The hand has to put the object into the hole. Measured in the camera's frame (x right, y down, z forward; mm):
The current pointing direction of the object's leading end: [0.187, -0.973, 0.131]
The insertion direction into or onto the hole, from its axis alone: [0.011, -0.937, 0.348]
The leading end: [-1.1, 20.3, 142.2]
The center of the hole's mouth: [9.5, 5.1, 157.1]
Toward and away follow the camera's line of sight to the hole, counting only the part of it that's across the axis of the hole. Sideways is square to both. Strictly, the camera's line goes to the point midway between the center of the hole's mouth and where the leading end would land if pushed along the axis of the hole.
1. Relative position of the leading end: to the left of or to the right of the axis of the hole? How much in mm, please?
Left, 10 mm
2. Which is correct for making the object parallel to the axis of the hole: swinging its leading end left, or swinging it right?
Left
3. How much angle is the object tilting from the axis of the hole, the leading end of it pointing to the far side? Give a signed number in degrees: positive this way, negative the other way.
-12
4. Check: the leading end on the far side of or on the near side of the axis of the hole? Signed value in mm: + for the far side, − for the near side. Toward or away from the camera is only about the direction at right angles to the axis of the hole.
-9
